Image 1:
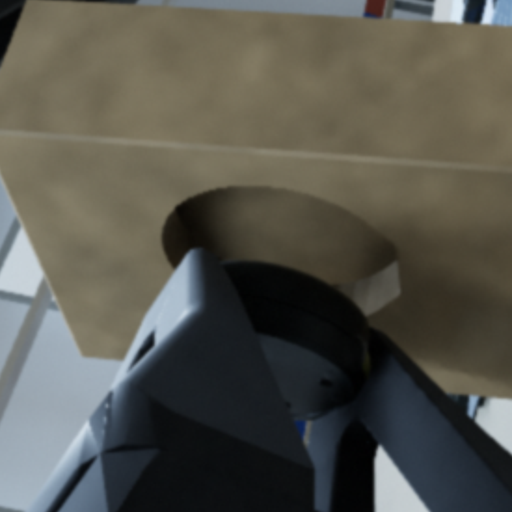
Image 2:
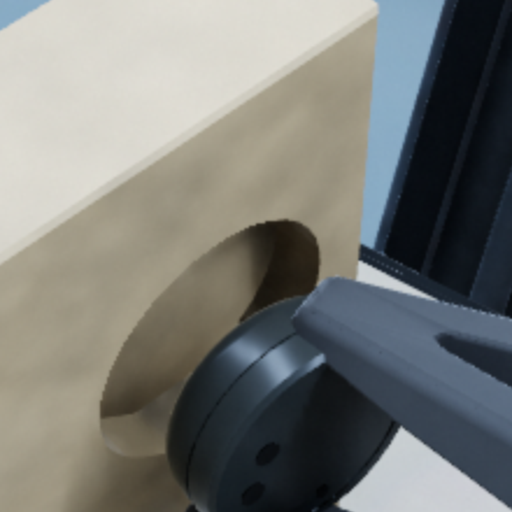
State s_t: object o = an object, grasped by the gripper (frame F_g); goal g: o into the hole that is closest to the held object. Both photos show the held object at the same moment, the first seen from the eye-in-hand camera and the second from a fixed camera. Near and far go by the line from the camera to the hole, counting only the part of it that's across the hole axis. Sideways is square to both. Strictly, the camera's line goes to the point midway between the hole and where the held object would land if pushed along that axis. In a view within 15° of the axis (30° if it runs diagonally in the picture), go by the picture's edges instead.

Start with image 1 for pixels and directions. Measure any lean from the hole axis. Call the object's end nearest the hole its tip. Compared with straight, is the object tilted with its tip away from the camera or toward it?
It's tilted with its tip toward the camera.
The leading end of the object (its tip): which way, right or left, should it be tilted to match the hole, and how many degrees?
Left, 2°
